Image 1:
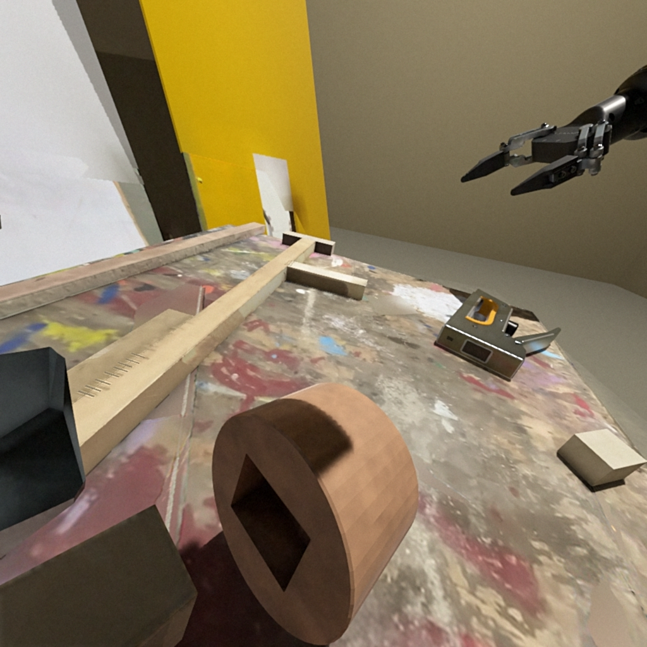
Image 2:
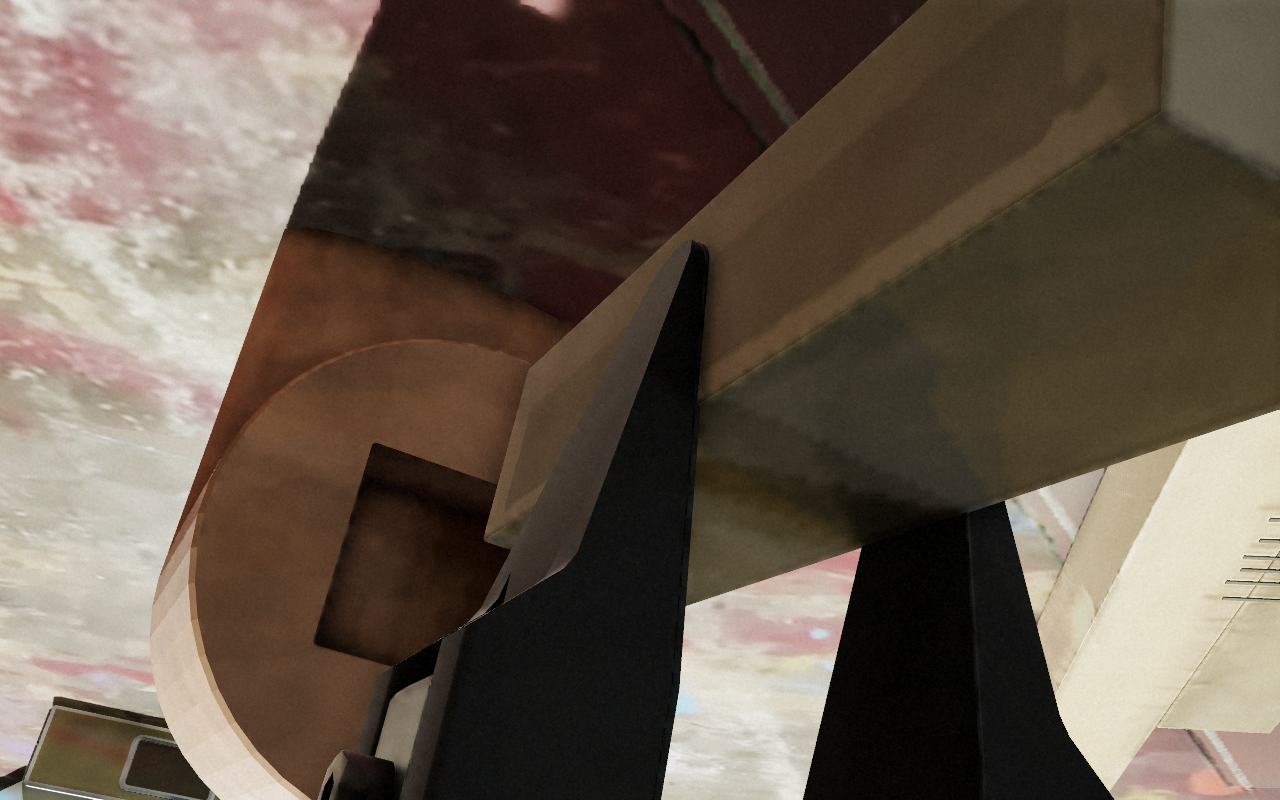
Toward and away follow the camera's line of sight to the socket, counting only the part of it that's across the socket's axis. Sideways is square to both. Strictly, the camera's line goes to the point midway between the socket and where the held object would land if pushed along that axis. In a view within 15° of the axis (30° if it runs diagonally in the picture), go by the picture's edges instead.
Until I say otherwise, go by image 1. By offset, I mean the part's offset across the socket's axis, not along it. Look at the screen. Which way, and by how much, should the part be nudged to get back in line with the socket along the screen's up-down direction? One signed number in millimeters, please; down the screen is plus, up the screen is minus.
+4.3 mm
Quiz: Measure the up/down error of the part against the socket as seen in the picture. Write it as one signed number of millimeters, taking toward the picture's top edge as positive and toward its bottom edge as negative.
+4.3 mm
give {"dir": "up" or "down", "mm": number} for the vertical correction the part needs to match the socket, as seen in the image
{"dir": "down", "mm": 4.3}
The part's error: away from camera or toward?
Away from the camera.
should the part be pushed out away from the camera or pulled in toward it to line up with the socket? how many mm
pulled in toward the camera, 9.2 mm
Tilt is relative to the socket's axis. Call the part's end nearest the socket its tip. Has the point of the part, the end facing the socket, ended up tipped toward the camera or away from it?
Away from it
